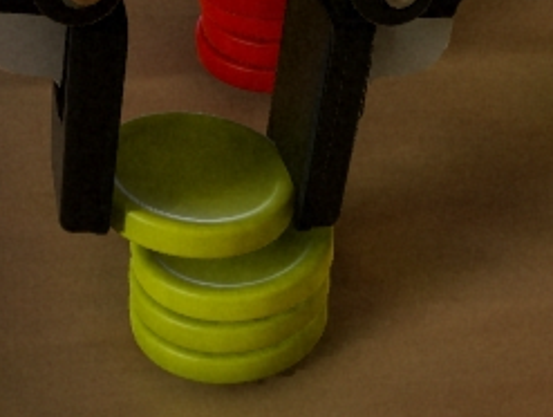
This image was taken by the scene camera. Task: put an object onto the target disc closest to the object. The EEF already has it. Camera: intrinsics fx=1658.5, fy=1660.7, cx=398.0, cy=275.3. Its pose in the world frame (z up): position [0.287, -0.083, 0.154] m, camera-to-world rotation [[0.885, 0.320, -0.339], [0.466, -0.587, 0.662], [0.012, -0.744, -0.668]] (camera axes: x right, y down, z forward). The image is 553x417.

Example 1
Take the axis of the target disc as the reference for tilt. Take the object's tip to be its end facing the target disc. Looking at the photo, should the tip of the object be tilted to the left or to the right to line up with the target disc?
To the right.
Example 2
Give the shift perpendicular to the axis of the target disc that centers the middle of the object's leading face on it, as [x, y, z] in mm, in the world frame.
[5.4, 2.3, 0.0]
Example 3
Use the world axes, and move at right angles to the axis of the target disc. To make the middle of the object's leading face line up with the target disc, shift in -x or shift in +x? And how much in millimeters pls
5 mm +x
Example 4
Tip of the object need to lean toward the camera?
No
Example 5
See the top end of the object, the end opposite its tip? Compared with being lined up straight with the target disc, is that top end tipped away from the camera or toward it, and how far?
Away from the camera, 2 degrees.
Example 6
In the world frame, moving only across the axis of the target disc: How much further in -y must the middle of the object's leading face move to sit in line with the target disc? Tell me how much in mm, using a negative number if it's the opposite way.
-2
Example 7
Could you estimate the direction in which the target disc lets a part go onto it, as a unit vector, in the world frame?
[0.00, 0.00, -1.00]
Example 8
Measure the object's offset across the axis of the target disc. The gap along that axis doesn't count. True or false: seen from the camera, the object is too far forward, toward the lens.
False
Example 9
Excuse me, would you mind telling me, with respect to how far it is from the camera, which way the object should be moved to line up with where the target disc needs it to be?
Nearer the camera
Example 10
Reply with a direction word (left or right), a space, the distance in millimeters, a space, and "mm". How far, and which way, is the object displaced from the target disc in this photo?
left 6 mm
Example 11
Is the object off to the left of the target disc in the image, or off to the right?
It's off to the left.
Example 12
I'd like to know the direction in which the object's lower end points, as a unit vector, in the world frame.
[-0.12, -0.14, -0.98]
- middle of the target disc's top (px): (231, 228)
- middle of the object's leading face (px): (191, 197)
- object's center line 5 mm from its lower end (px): (195, 171)
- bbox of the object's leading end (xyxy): [88, 138, 293, 262]
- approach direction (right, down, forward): [-0.01, 0.74, 0.67]
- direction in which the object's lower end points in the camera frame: [-0.18, 0.77, 0.61]
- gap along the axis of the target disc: 6 mm
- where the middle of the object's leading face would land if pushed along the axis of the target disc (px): (194, 226)
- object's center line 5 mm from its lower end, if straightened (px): (189, 171)
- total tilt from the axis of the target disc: 10°
